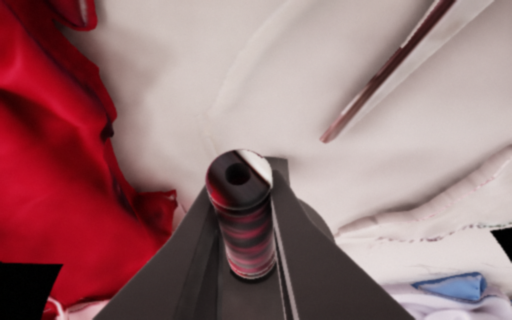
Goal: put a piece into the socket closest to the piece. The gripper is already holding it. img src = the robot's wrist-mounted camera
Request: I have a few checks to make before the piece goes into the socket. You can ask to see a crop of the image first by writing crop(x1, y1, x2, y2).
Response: crop(150, 110, 360, 320)
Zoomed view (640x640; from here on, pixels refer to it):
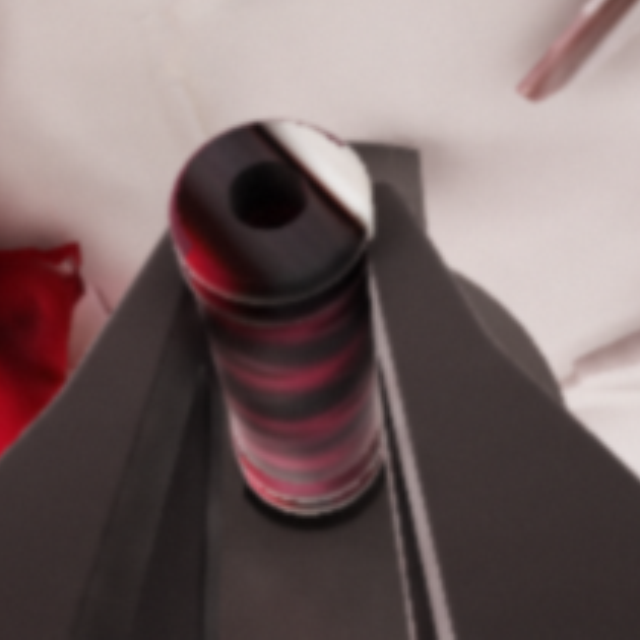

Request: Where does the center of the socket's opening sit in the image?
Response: [312, 453]

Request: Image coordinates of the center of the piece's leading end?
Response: [311, 444]

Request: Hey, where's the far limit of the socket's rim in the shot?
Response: [299, 383]

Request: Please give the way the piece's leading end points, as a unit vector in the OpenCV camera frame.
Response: [0.06, 0.57, 0.82]

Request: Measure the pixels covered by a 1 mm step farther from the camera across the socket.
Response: 7.2

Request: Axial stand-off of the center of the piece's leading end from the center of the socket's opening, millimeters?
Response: 14.9 mm

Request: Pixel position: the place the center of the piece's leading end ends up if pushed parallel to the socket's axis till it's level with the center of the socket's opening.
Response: [320, 492]

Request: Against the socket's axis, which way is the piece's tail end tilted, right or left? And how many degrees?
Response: 0°

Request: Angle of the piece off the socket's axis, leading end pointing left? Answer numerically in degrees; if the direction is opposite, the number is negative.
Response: 0

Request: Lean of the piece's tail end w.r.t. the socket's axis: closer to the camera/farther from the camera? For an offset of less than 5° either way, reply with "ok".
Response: ok

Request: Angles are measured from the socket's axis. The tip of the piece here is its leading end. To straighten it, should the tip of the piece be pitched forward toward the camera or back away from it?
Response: The tip should be pitched forward toward the camera.

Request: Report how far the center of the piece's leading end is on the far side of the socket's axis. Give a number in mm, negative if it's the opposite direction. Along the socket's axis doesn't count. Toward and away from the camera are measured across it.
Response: -5.5

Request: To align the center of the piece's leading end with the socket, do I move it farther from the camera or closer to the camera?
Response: farther

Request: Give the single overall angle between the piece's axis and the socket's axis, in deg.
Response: 2

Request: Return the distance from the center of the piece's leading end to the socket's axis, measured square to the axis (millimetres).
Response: 5.5
